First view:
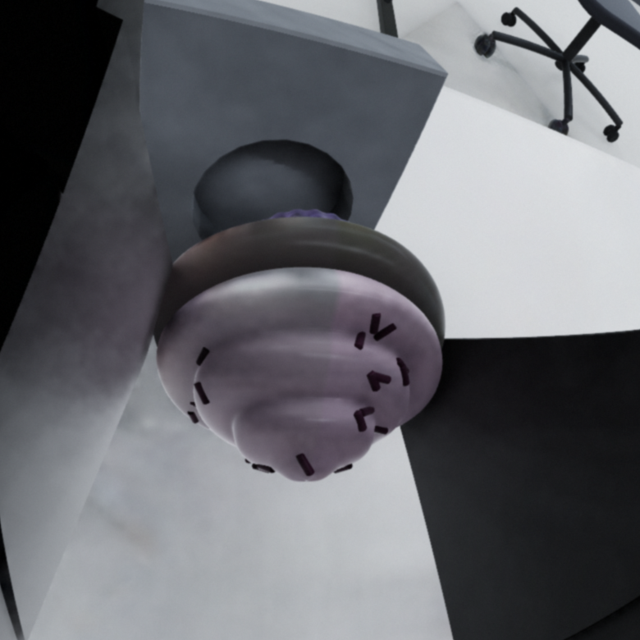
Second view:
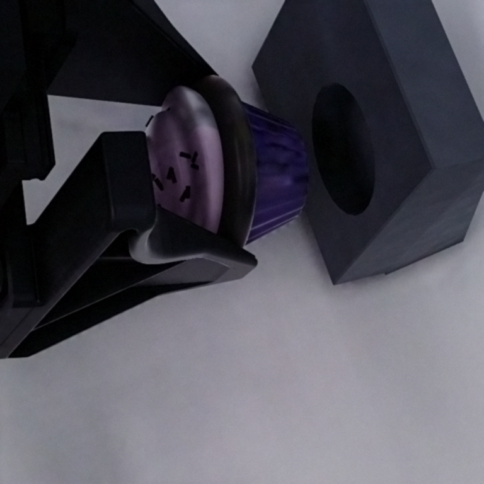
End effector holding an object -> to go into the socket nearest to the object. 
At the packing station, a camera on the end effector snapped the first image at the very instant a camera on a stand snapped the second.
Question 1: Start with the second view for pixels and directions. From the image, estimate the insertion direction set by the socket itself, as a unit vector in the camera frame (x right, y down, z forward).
[0.91, -0.21, 0.35]

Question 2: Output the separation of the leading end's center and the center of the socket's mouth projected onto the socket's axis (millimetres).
20 mm

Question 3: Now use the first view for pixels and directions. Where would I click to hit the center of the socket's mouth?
(273, 210)

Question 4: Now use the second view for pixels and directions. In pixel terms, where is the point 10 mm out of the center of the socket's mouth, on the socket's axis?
(312, 155)

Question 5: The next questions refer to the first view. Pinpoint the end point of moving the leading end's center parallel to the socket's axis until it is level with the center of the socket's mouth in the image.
(291, 207)

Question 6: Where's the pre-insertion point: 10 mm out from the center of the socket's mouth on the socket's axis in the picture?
(276, 236)

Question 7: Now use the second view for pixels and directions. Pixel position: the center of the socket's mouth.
(342, 149)

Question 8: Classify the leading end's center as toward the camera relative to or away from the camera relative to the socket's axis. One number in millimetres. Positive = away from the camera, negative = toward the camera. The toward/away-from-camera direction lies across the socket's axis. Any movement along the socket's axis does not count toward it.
-3

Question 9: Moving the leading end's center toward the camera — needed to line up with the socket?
No

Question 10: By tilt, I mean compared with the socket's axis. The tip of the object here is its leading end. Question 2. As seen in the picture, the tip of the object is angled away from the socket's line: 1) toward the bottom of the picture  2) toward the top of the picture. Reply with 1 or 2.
1

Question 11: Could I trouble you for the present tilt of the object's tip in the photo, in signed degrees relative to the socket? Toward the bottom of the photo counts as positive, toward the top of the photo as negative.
+9°

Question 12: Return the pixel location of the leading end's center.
(290, 171)

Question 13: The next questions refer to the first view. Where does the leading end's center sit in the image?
(302, 261)

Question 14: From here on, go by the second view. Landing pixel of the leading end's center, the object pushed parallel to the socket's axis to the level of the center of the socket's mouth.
(349, 159)

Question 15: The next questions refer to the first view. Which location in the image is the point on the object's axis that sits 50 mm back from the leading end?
(306, 463)
